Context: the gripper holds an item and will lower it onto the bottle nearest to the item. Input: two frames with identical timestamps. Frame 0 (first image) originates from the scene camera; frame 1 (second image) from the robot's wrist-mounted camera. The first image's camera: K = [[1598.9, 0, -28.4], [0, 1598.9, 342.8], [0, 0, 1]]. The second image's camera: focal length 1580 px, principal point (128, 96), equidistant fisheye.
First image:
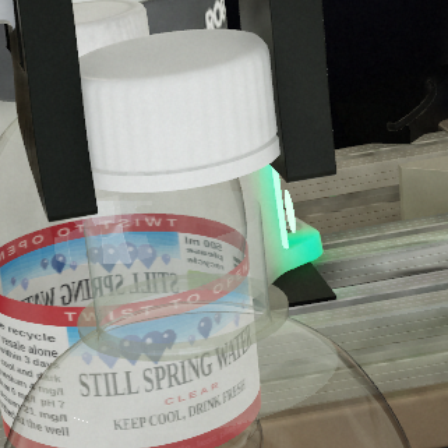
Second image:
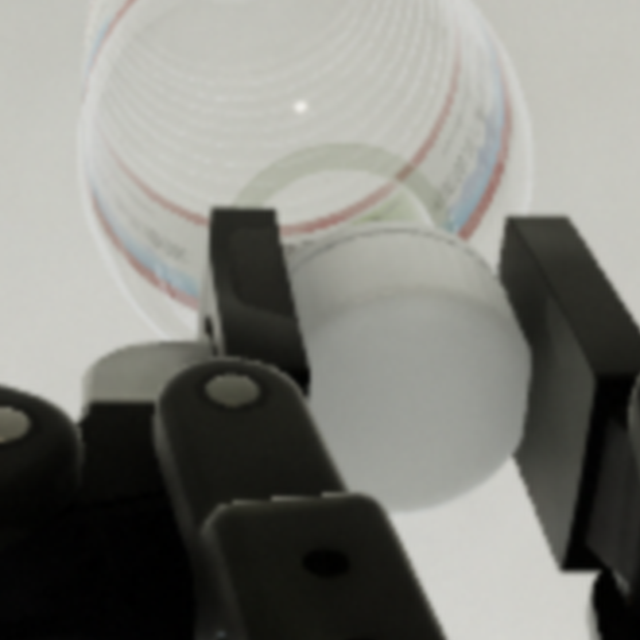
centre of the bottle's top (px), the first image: (181, 309)
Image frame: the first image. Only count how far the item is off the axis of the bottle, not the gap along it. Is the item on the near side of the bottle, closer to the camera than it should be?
No
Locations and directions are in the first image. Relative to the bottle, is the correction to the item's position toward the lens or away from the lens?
Toward the lens
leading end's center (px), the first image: (176, 158)
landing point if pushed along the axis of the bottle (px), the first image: (191, 305)
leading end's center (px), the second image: (381, 338)
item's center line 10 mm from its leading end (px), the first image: (168, 87)
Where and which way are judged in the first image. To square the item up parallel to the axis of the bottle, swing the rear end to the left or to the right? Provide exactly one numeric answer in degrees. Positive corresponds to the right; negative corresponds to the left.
0
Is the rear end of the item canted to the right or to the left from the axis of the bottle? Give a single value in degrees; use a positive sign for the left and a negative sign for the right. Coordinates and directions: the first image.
0
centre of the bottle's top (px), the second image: (338, 262)
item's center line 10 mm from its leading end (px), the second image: (395, 384)
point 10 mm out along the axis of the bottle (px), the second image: (350, 299)
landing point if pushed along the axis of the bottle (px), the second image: (352, 255)
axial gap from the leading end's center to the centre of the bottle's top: 22 mm
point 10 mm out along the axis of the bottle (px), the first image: (174, 242)
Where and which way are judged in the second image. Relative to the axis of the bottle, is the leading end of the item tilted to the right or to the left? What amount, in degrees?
1° right
